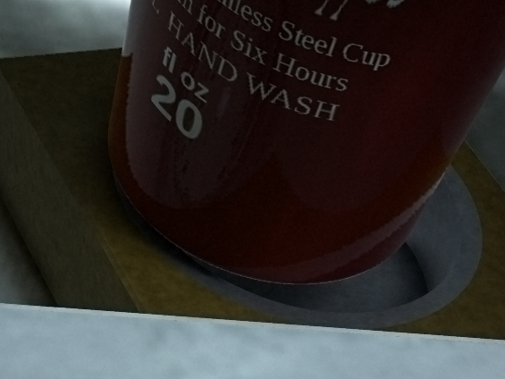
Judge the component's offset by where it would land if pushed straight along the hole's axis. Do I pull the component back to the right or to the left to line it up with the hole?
right
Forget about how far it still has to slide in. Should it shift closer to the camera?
No
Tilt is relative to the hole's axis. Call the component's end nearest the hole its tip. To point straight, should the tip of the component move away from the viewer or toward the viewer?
toward
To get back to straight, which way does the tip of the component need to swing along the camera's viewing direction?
Toward the camera
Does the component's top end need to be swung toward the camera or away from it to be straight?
The top end needs to be swung away from the camera.
